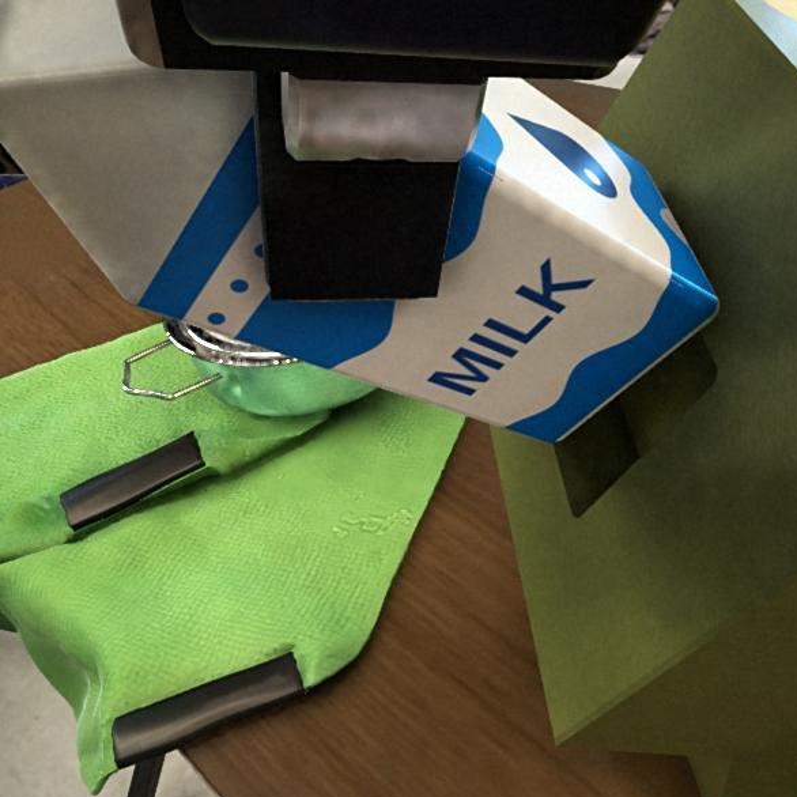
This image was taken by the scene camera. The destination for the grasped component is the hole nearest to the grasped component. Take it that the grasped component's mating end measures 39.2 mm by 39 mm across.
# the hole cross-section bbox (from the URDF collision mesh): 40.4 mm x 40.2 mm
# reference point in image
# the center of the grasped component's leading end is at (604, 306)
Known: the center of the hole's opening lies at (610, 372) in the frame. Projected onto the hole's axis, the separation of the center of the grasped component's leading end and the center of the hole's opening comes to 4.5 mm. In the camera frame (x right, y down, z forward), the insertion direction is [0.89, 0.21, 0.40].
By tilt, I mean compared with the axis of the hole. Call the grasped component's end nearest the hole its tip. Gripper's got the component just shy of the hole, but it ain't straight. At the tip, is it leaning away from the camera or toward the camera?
Away
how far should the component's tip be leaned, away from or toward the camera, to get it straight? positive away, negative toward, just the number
-11°
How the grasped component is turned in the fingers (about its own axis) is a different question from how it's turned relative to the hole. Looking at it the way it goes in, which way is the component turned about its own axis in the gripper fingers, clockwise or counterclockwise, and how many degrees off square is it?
2° counterclockwise
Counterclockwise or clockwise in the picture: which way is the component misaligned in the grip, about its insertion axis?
counterclockwise
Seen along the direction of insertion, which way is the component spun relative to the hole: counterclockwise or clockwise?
It's spun clockwise.
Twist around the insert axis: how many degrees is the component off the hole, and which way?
2°, clockwise
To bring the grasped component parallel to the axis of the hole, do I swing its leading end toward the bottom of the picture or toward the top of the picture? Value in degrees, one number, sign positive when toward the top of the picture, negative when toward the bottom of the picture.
5
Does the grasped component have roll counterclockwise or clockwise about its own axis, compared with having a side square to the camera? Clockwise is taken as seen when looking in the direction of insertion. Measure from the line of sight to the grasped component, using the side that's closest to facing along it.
Clockwise
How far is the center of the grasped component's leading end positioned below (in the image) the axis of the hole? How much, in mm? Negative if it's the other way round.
-11
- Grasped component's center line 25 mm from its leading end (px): (503, 255)
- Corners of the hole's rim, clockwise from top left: (645, 222), (721, 376), (574, 523), (532, 370)
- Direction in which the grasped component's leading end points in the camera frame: [0.79, 0.24, 0.57]
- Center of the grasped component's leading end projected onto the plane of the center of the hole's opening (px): (624, 313)
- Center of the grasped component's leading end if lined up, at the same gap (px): (590, 366)
